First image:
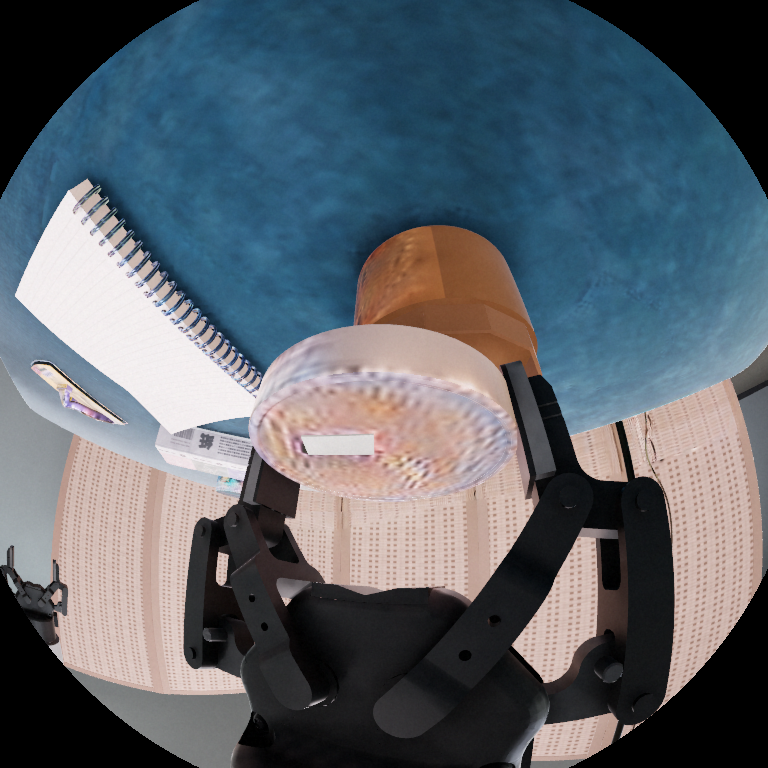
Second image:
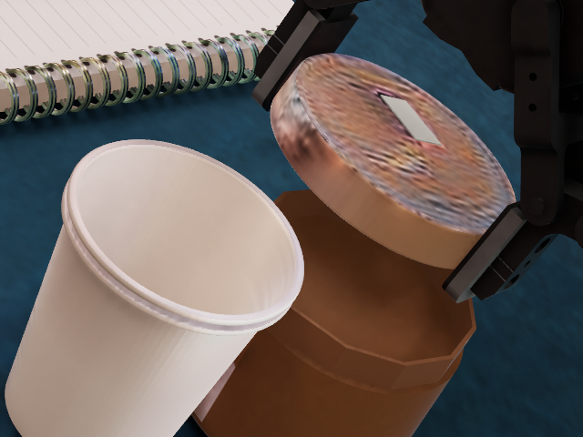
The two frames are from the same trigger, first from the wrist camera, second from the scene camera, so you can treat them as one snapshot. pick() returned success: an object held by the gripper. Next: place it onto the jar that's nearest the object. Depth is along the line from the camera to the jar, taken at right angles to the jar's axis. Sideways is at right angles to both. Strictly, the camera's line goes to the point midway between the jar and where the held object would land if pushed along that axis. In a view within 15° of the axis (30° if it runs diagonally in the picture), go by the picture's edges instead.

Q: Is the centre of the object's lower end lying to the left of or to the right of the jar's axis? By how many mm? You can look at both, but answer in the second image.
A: Left, 12.3 mm
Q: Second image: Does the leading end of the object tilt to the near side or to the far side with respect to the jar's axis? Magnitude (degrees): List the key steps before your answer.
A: If it were straight, the object would be seen about 57° from end-on
It's seen about 65° from end-on
Its tail end leans 65 - 57 = 8° to the far side, so its leading end points to the near side
=> Near side, 8 degrees
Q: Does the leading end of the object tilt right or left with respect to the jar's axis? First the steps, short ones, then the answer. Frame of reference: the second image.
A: Leading end at (381, 175)
10 mm back along its center line: (399, 152)
If it were straight, that would be at (396, 152)
The difference has a component of 2.9 px right
At about 3.21 px/mm, that's 2.9 / 3.21 = 0.9 mm
Its tail end leans asin(0.9 / 10) = 5° that way, so its leading end points left
=> Left
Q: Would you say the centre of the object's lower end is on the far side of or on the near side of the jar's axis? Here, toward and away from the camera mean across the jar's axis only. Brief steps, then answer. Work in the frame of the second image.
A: The second image: leading end at (381, 175), jar at (367, 273)
The first image: leading end at (384, 422), jar at (448, 391)
Let g be the gap along the axis, d the offset away from the second image's camera, and s the offset to the right in the second image
s ≈ -12.3 mm
In the second image it looks 28.5 mm out along the axis: 0.82 g + 0.58 d + 0.01 s = 28.5
In the first image it looks 7.9 mm out along the axis: 0.88 g - 0.42 d - 0.22 s = 7.9
Solving: g = 17.6 mm, d = 24.5 mm
=> Far side
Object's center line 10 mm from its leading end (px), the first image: (383, 449)
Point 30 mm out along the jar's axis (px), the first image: (455, 465)
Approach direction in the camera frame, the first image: [0.01, -0.86, 0.51]
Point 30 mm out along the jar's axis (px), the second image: (410, 205)
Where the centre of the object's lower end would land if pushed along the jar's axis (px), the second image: (357, 215)
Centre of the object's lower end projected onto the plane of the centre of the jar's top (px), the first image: (384, 378)
